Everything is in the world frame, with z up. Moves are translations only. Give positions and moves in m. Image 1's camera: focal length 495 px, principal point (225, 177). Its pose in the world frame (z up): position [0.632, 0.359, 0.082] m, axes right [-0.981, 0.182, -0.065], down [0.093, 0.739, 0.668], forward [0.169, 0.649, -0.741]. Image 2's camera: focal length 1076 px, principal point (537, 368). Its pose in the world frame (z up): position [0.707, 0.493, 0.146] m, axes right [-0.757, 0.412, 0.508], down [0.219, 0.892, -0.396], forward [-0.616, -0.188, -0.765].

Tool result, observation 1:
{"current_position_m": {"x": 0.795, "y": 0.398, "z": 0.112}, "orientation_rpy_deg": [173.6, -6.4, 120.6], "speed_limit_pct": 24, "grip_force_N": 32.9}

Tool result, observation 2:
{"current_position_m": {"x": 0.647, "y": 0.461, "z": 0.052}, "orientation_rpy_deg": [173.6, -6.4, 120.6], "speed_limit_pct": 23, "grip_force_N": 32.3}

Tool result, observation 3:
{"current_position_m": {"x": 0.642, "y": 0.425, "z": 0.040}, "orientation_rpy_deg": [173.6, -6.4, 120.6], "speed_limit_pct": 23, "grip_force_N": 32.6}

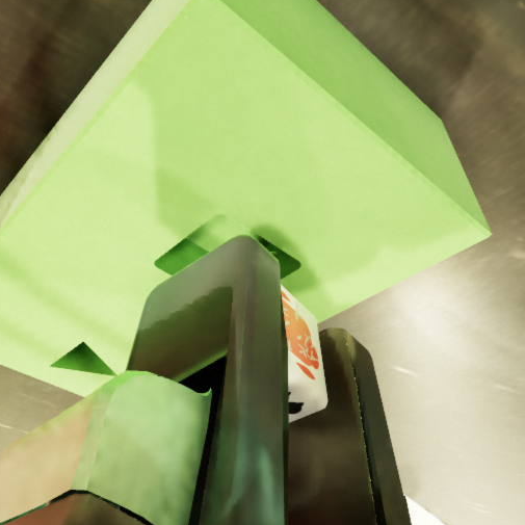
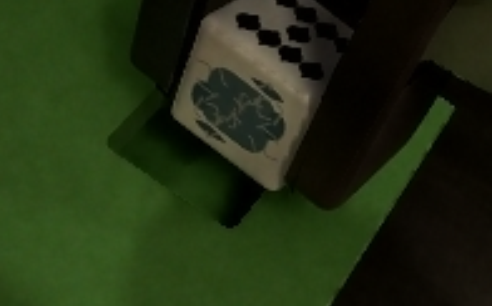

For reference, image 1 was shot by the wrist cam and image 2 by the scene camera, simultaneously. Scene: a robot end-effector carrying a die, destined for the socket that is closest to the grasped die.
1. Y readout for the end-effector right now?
0.425 m
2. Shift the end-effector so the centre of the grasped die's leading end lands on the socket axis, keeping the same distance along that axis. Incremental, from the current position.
{"x": 0.004, "y": -0.003, "z": 0.000}
